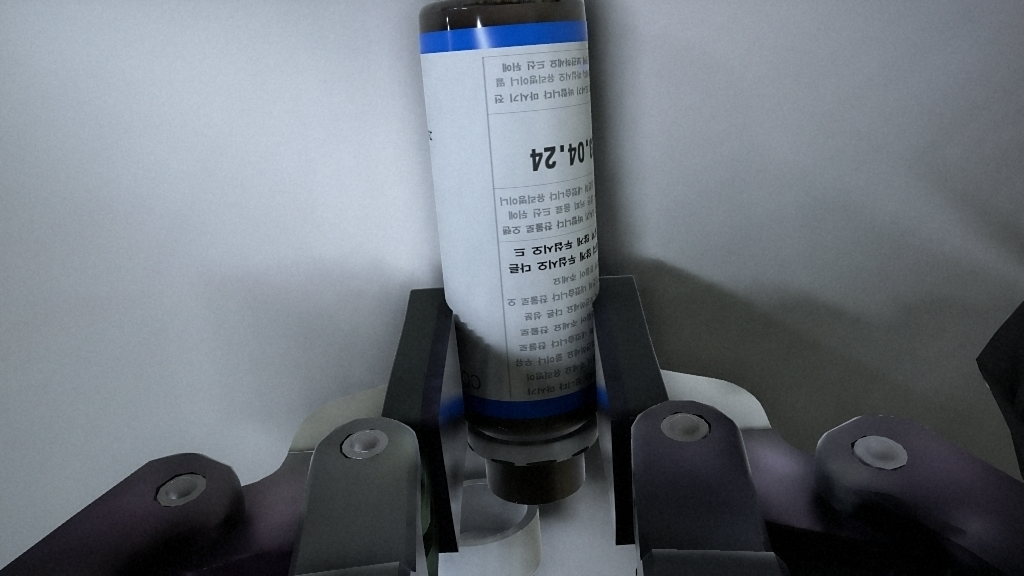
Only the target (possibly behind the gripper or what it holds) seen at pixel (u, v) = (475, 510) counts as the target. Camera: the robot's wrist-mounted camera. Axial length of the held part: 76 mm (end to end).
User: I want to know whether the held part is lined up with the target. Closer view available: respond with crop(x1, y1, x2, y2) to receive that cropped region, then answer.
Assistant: crop(350, 20, 900, 570)
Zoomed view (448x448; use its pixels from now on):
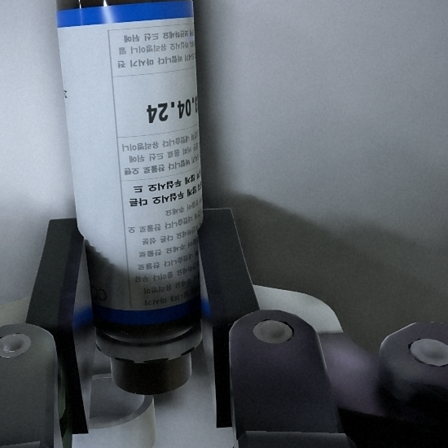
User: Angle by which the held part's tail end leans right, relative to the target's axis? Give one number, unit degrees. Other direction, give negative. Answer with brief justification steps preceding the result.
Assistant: Leading end at [151, 374]
50 mm back along its center line: [133, 132]
If it were straight, that would be at [126, 133]
The difference has a component of 7.0 px right
At about 5.41 px/mm, that's 7.0 / 5.41 = 1.3 mm
Its tail end leans asin(1.3 / 50) = 1° that way, so its leading end points left
Answer: 1
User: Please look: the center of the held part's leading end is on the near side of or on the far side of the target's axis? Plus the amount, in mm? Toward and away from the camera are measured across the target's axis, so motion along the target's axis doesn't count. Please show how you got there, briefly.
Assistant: Leading end at [151, 374], target at [102, 399]
Gap along the axis ≈ 5.6 mm
Pushed straight in, it lands at [154, 398]
Its miss has a component of 6.2 px to the near side
Scale that way ≈ 2.55 px/mm
Offset = 6.2 / 2.55 = 2.4 mm
Answer: 2.4 mm to the near side
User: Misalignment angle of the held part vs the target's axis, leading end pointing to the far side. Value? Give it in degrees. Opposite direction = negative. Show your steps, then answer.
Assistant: If it were straight, the held part would be seen about 61° from end-on
It's seen about 60° from end-on
Its tail end leans 61 - 60 = 1° to the near side, so its leading end points to the far side
Answer: 1
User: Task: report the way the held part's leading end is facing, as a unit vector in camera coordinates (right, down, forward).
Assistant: [0.08, 0.96, 0.28]
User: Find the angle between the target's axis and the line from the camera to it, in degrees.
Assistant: 59
